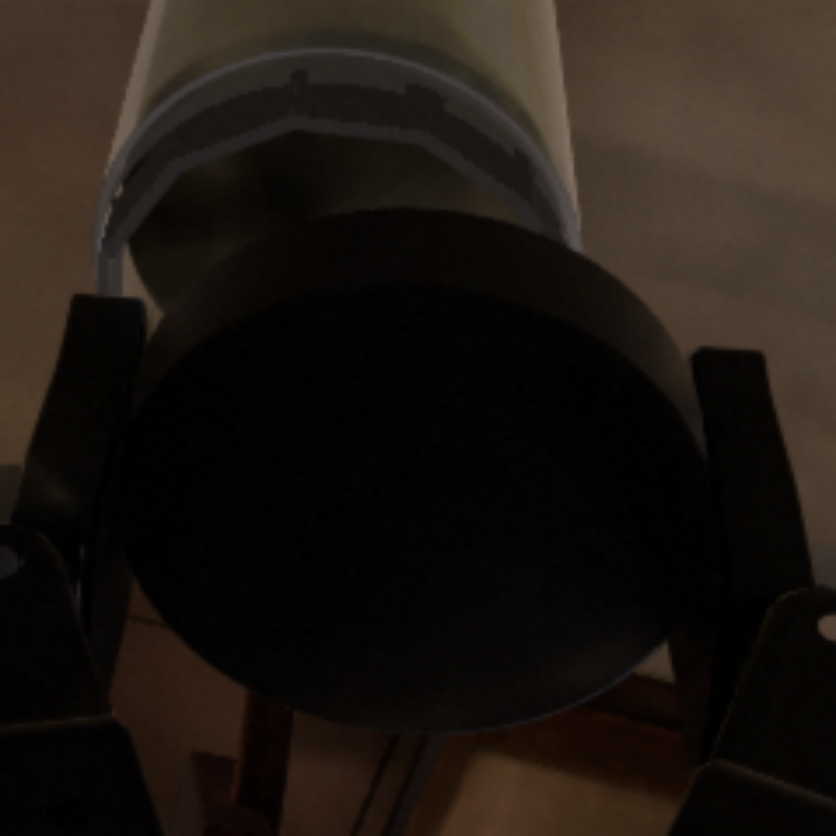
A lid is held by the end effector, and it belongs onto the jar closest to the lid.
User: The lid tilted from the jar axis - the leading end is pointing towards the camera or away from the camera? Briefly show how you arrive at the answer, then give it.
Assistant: If it were straight, the lid would be seen about 35° from end-on
It's seen about 38° from end-on
Its tail end leans 38 - 35 = 3° away from the camera, so its leading end points towards the camera
Answer: towards

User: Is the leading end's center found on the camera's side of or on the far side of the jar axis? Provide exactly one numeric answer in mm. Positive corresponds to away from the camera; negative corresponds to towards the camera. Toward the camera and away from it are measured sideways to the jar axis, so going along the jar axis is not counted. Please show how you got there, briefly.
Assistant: Leading end at (416, 441), jar at (331, 334)
Gap along the axis ≈ 11.4 mm
Pushed straight on, it lands at (418, 372)
Its miss has a component of 31.6 px away from the camera
Scale that way ≈ 8.79 px/mm
Offset = 31.6 / 8.79 = 3.6 mm
Answer: 3.6

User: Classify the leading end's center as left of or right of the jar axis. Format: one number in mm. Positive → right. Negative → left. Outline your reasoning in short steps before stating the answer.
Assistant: Leading end at (416, 441), jar at (331, 334)
Gap along the axis ≈ 11.4 mm
Pushed straight on, it lands at (418, 372)
Its miss has a component of 89.8 px right
Scale that way ≈ 10.49 px/mm
Offset = 89.8 / 10.49 = 8.6 mm
Answer: 8.6

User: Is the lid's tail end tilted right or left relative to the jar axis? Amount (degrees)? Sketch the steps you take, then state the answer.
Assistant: Leading end at (416, 441)
10 mm back along its center line: (413, 511)
If it were straight, that would be at (413, 507)
The difference has a component of 0.6 px right
At about 11.41 px/mm, that's 0.6 / 11.41 = 0.1 mm
Its tail end leans asin(0.1 / 10) = 1° that way, so its leading end points left
Answer: 1° right

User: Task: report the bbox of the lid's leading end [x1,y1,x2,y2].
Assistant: [131, 201, 702, 646]

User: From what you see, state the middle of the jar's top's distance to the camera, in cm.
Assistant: 20.6 cm

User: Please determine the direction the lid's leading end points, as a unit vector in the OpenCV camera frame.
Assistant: [0.03, -0.59, 0.80]

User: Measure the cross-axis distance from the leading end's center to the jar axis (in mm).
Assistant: 9.3
